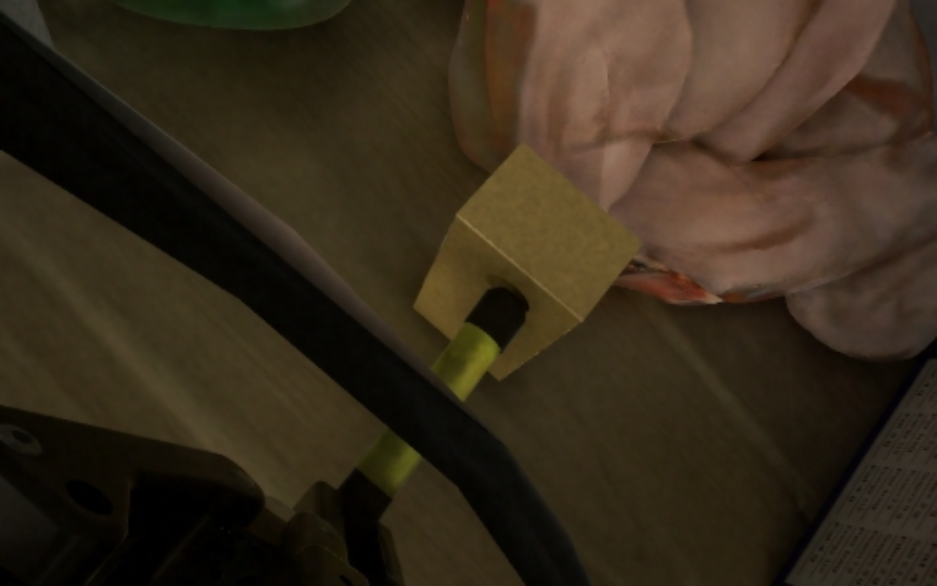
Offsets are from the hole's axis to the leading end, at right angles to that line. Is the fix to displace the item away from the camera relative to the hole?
Yes

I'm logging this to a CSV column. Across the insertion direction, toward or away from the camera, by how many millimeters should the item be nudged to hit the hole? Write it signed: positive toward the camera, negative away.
-7

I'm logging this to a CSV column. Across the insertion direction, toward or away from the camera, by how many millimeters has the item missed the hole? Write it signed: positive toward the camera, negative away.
7

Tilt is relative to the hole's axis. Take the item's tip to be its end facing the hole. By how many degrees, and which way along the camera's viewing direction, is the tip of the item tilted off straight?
5° toward the camera

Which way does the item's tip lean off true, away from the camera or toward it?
Toward

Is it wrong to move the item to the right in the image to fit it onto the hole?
Yes
